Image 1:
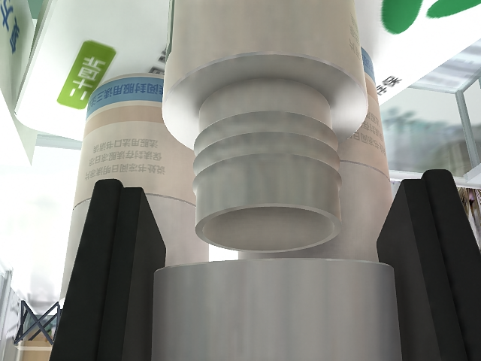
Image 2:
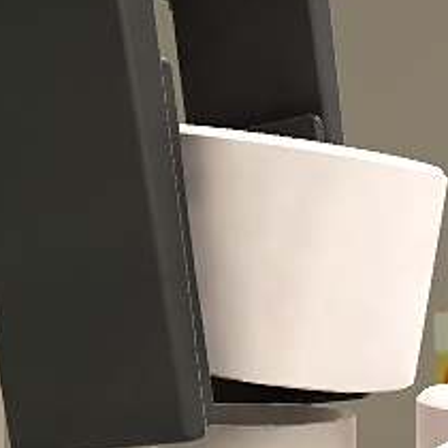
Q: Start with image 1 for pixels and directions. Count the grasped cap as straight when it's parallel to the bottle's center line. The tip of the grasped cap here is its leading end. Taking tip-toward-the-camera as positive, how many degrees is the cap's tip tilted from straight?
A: 10 degrees
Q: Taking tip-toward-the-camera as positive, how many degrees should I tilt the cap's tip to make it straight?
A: -10 degrees
